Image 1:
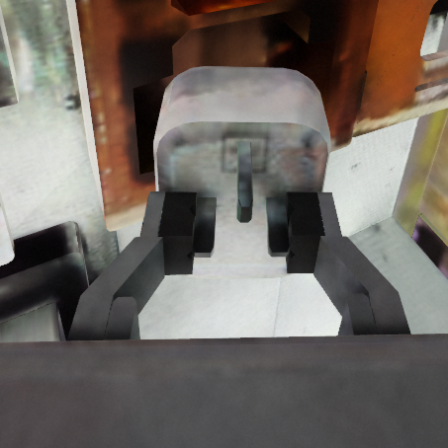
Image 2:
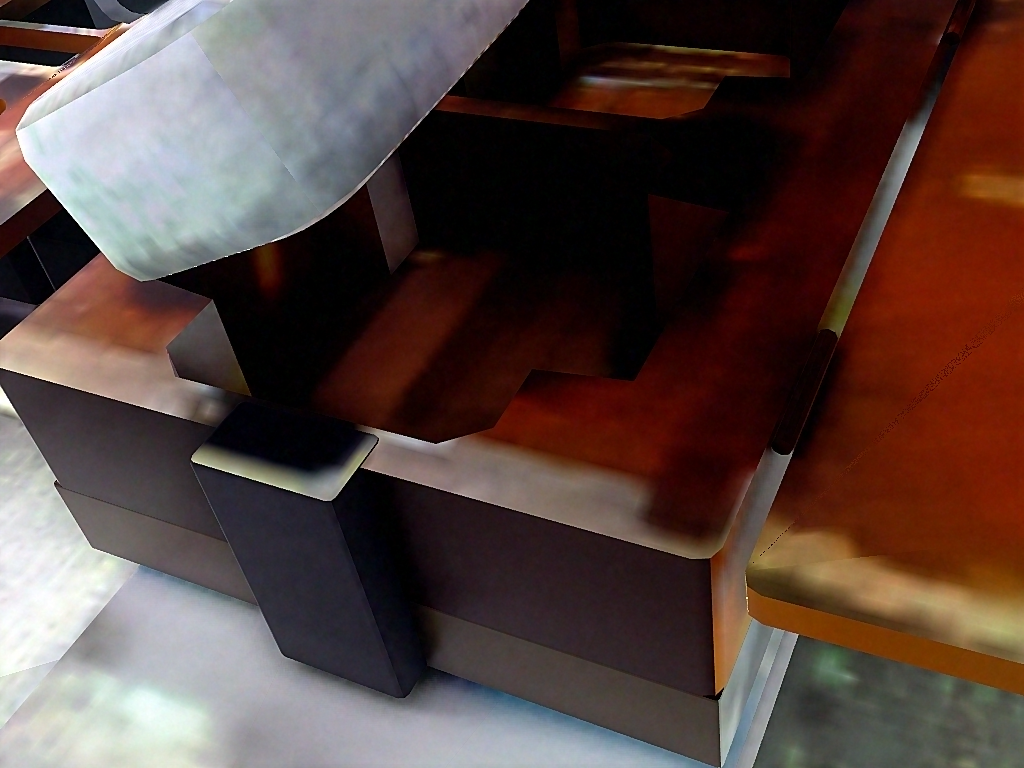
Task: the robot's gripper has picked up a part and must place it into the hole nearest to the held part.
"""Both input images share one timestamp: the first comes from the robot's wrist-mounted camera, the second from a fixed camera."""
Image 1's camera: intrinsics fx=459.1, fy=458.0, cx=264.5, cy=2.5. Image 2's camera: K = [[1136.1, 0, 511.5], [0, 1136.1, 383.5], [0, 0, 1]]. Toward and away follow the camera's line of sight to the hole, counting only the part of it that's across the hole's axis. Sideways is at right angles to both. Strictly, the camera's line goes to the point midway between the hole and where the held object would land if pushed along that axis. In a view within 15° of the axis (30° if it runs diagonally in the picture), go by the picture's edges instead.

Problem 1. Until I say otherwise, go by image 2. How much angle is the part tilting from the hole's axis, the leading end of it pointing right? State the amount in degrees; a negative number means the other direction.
19.7

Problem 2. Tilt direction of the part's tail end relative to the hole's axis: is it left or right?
left

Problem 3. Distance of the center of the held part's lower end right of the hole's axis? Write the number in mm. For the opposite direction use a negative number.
-9.2

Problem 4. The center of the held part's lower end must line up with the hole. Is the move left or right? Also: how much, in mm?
right, 9.2 mm

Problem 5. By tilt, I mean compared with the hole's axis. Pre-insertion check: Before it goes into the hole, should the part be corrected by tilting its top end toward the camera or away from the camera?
Its top end should be tilted 14.7° toward the camera.

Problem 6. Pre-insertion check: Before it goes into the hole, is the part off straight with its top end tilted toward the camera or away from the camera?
Its top end is tilted 14.7° away from the camera.

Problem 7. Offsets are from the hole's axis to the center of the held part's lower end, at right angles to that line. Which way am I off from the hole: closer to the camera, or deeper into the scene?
Deeper into the scene.

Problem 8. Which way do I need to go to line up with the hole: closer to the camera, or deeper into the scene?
Closer to the camera.

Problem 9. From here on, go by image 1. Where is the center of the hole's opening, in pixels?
(242, 103)

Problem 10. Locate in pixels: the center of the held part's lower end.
(239, 144)

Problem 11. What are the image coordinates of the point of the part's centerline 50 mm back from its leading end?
(240, 270)

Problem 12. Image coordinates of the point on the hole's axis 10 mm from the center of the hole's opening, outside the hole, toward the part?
(252, 117)

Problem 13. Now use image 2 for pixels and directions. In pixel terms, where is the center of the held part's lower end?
(349, 131)

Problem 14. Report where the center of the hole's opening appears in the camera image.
(433, 244)

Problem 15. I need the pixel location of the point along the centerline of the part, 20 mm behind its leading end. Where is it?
(276, 24)

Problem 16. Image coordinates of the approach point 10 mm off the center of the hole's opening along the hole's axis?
(422, 195)

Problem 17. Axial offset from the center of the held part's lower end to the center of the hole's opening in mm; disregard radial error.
21.4 mm

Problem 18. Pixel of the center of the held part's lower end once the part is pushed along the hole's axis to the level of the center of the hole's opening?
(377, 237)

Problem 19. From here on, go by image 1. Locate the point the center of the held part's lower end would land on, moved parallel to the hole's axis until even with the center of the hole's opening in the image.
(219, 111)

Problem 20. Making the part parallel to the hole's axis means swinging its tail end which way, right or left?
right

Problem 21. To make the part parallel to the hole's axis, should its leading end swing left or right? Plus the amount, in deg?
left, 22.1°
